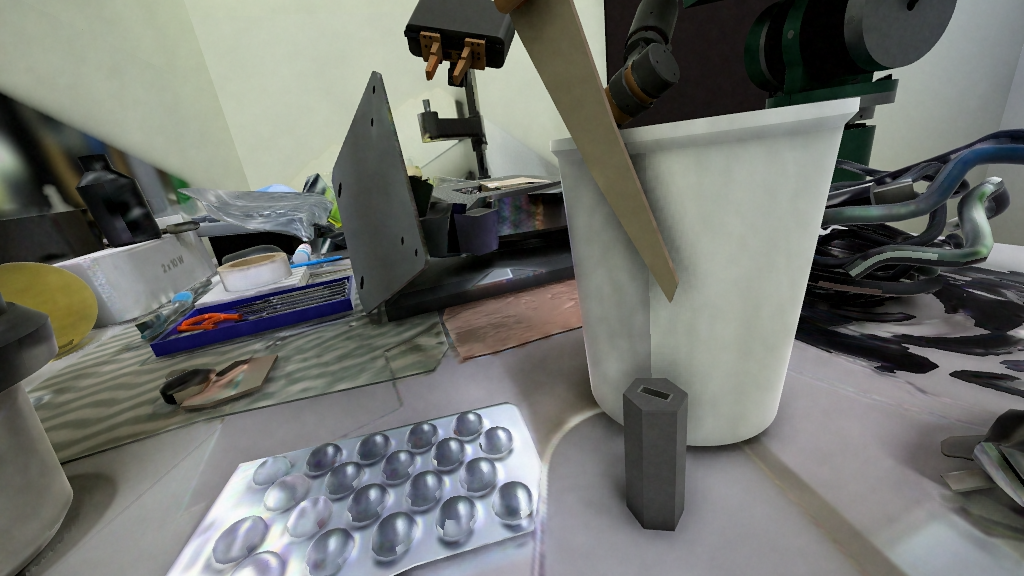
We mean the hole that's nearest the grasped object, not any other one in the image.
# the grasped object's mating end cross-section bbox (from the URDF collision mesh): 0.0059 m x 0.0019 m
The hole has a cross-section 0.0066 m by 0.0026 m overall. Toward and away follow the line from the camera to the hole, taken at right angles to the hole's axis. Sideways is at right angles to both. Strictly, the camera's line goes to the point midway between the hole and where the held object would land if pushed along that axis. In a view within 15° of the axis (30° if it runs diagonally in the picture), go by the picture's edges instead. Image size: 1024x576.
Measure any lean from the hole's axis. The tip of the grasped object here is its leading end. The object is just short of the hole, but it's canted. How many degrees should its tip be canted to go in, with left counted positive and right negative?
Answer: +22°
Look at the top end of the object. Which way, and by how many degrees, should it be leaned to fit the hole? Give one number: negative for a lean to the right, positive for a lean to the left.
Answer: -22°
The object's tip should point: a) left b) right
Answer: a
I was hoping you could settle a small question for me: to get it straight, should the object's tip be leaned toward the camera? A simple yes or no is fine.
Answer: No
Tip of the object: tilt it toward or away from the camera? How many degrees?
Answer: Away, 7°
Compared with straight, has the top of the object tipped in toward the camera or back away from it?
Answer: It has tipped 7 degrees back away from the camera.
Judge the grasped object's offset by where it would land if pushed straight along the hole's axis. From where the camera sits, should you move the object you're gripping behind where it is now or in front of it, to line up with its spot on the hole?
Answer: In front
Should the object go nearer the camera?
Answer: Yes
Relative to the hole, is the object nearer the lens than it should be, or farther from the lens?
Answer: Farther
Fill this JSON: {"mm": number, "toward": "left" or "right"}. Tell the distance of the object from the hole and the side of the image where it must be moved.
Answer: {"mm": 3.9, "toward": "left"}
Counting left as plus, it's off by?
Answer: -3.9 mm
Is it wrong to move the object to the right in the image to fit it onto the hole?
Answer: Yes
